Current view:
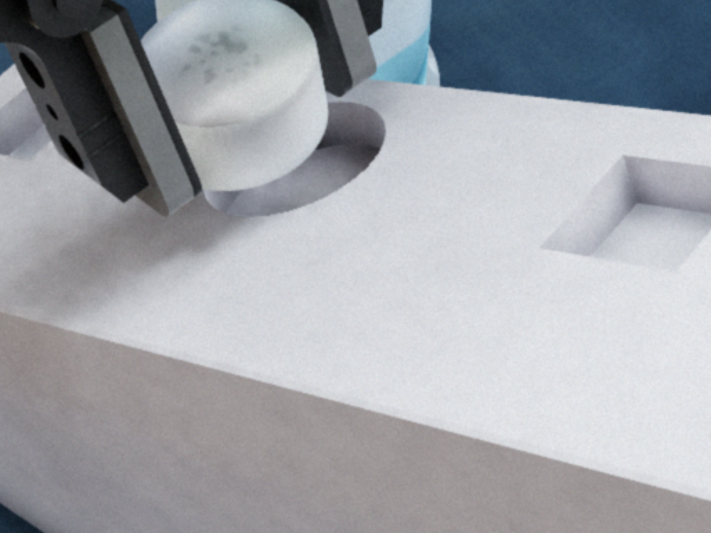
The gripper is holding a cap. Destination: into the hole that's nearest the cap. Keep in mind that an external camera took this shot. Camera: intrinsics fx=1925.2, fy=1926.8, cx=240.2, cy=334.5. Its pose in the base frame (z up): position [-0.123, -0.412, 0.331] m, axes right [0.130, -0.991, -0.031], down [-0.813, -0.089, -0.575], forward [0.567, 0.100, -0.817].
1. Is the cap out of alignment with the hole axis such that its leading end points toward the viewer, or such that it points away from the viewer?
Away
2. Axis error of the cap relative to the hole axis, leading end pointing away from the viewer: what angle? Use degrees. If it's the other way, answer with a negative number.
18.5
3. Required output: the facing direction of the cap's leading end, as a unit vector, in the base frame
[-0.02, -0.14, -0.99]
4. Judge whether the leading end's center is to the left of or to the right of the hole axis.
Left
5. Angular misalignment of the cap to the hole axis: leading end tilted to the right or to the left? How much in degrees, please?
7.2° left
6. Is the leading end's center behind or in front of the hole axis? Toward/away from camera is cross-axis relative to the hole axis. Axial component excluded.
In front
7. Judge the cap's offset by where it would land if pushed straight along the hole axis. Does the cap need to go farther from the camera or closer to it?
Farther from the camera, by 3 mm.
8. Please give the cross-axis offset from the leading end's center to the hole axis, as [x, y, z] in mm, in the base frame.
[4.9, -4.8, 0.5]
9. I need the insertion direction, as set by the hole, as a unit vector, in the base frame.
[-0.26, -0.36, -0.89]
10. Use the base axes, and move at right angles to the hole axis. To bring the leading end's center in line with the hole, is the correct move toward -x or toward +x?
+x
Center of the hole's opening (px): (293, 157)
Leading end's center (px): (237, 122)
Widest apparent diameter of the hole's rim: 193 px
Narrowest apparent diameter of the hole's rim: 94 px
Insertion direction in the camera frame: [0.35, 0.76, 0.55]
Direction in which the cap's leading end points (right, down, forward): [0.16, 0.60, 0.78]
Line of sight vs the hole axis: 61.1°
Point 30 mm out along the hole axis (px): (229, 4)
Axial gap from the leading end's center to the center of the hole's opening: 12 mm
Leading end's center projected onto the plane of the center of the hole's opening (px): (261, 179)
